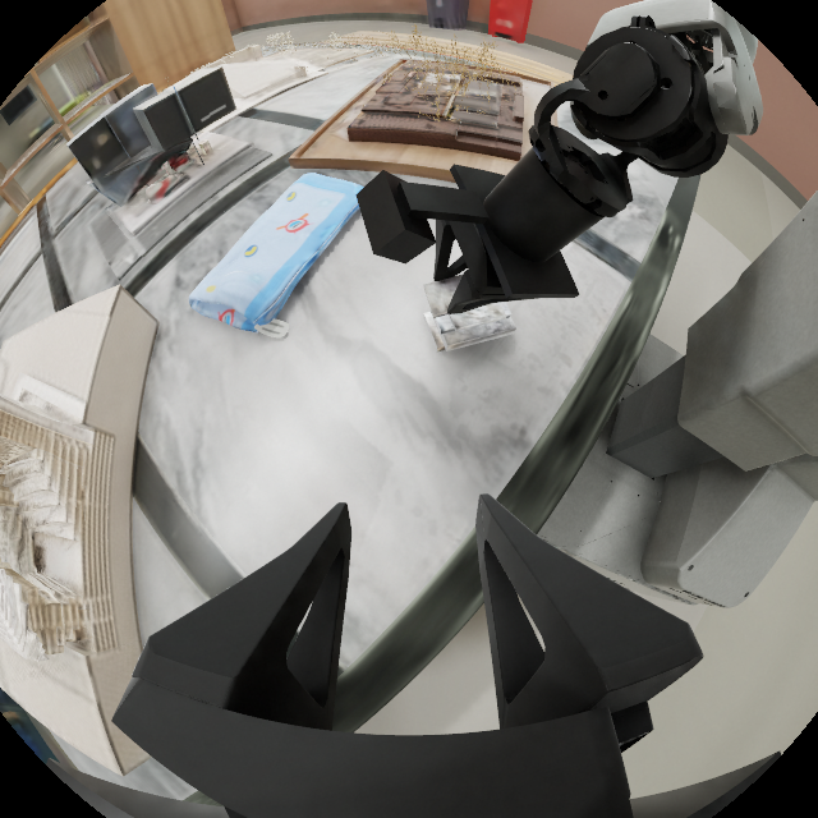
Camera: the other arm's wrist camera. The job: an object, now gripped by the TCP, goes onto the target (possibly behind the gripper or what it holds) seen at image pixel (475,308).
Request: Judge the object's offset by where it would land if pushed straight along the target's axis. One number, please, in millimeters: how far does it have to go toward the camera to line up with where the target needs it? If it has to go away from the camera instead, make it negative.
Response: -13 mm
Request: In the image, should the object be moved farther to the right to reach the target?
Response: Yes
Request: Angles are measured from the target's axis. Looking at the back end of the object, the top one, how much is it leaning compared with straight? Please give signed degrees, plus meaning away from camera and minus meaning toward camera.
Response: -14.9°
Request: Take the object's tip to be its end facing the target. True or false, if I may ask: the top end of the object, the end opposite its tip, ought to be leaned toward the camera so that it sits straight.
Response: False
